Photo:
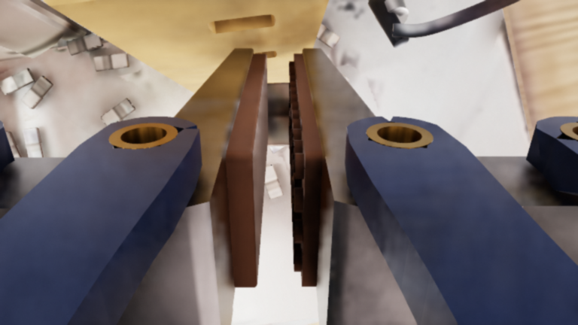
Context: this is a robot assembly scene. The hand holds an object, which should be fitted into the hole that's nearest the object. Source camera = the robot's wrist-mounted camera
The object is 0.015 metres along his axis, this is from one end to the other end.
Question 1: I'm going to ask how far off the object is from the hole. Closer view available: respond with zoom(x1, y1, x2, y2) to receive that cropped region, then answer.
zoom(170, 40, 320, 190)
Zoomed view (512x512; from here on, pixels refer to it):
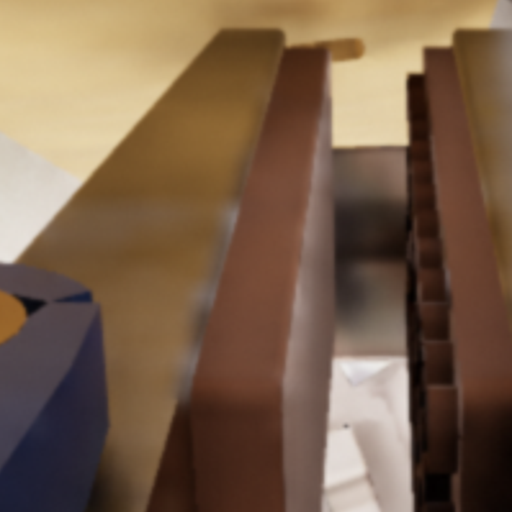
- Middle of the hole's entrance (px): (282, 58)
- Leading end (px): (365, 148)
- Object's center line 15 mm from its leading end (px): (371, 355)
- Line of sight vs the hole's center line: 78.1°
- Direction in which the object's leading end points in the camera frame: [-0.03, -1.00, 0.03]
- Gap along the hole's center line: 7.9 mm
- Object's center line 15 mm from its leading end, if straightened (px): (393, 354)
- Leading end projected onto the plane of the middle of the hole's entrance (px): (351, 38)
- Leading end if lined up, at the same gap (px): (296, 164)
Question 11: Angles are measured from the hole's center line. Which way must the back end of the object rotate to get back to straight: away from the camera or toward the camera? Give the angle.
Away from the camera, 4.2°
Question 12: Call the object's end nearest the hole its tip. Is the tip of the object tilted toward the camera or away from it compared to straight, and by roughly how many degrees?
Away from the camera, 4.2°
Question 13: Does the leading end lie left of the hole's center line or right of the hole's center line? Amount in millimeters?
Right, 5.1 mm
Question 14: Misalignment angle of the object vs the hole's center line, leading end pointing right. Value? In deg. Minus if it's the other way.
6.0
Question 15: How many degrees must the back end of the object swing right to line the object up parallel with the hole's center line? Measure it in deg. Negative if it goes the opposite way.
6.0
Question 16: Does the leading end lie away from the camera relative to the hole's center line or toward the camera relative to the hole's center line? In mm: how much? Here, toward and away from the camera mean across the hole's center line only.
Toward, 3.6 mm
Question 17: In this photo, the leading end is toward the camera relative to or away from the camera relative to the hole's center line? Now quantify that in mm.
Toward, 3.6 mm
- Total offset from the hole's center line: 6.3 mm
